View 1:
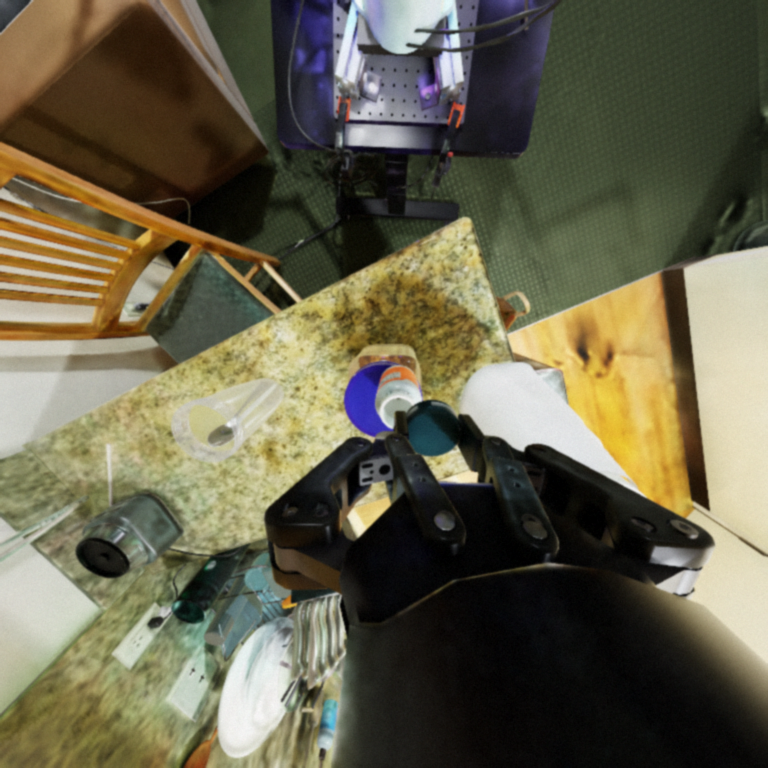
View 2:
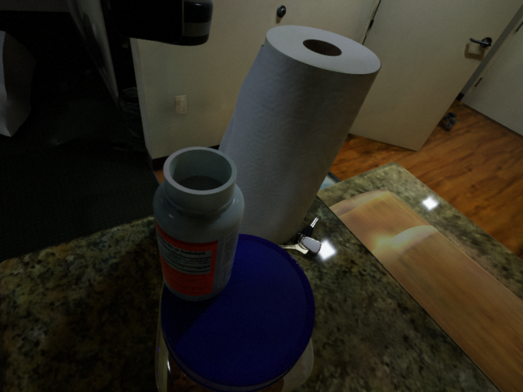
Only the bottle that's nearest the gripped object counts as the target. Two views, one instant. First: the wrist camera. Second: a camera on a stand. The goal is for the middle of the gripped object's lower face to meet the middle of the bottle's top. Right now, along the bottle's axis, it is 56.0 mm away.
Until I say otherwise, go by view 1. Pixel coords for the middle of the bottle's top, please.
[398, 413]

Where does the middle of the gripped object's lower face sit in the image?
[430, 423]

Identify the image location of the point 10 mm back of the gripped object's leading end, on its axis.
[432, 431]

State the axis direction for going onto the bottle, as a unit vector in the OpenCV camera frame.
[0.06, -0.29, 0.95]

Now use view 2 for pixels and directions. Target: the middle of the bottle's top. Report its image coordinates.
[201, 168]

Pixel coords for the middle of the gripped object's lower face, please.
[159, 24]

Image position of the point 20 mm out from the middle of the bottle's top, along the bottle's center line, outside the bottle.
[202, 135]

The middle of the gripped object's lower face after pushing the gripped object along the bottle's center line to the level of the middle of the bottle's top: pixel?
[168, 140]

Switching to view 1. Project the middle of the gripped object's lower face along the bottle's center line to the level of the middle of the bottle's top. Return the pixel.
[422, 396]

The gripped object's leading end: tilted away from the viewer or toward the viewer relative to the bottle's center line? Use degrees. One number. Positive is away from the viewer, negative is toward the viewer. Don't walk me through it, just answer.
-7.7

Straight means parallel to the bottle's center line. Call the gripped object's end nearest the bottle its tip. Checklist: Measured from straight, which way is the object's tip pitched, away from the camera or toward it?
The tip is pitched 7.7° toward the camera.

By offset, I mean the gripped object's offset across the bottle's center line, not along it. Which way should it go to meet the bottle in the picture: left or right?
Left

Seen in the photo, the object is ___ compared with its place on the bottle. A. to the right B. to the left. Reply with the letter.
A

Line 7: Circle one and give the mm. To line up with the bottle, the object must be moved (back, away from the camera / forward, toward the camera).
Back, away from the camera, 14 mm

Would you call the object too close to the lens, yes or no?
Yes
